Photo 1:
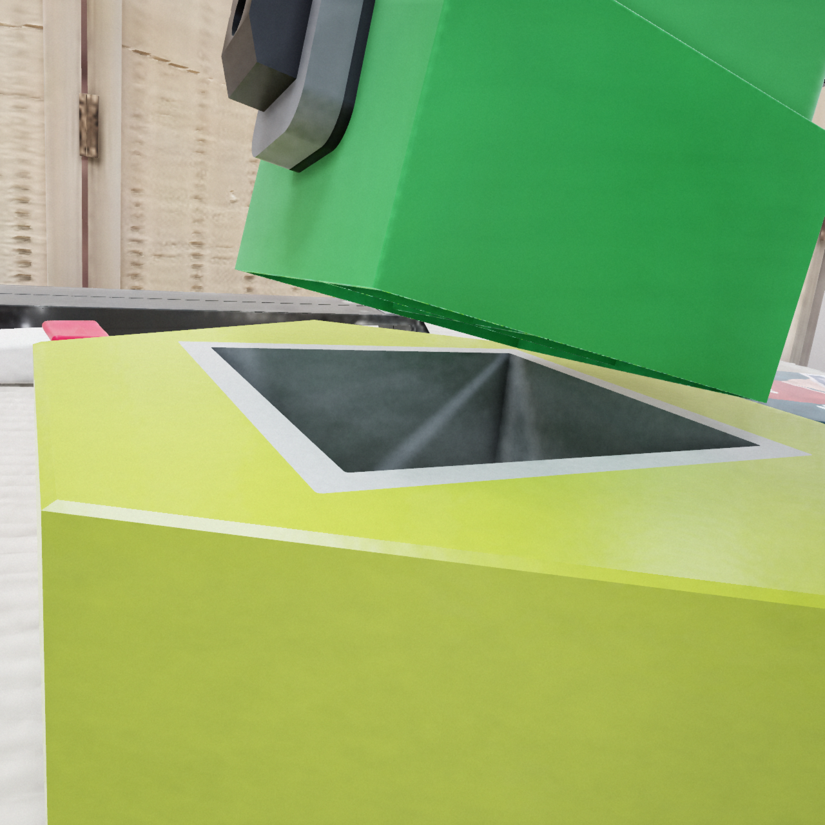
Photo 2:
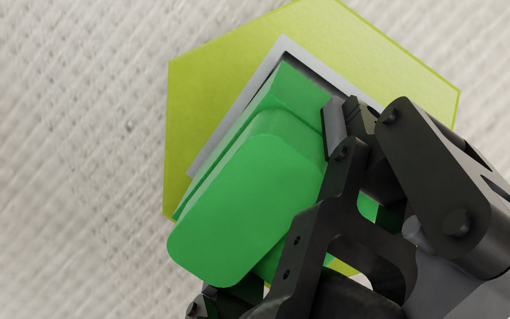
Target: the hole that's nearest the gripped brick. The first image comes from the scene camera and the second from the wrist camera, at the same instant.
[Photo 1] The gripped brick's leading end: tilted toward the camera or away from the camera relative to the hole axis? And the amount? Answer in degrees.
toward, 10 degrees

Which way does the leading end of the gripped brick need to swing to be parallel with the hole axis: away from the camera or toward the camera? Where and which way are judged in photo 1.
away

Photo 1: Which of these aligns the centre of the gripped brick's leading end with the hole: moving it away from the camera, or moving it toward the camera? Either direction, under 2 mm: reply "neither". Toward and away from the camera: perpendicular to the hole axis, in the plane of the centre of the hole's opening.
neither

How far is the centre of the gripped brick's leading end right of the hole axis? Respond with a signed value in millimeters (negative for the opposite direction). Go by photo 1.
1.1

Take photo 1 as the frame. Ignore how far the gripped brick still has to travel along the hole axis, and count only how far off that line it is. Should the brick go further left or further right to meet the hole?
left

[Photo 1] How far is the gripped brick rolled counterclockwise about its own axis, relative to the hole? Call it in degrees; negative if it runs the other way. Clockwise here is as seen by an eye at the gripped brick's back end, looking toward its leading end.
-2

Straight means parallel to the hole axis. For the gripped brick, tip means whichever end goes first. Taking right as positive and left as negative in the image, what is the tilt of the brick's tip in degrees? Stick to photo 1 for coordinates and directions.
-8°

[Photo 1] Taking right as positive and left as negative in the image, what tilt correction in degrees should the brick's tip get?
8°
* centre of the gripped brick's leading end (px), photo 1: [472, 329]
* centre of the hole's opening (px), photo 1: [457, 391]
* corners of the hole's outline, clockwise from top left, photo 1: [209, 347], [509, 353], [762, 446], [345, 472]
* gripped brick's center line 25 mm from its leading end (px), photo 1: [514, 172]
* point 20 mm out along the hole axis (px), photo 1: [473, 266]
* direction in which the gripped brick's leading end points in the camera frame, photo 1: [-0.25, 0.96, 0.09]
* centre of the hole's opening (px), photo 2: [301, 156]
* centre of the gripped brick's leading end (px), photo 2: [298, 163]
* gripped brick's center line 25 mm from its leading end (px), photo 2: [292, 194]
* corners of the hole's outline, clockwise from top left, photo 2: [284, 49], [410, 141], [316, 254], [199, 171]
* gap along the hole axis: 10.4 mm
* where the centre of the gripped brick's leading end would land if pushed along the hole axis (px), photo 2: [299, 157]
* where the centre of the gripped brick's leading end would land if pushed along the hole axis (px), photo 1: [463, 392]
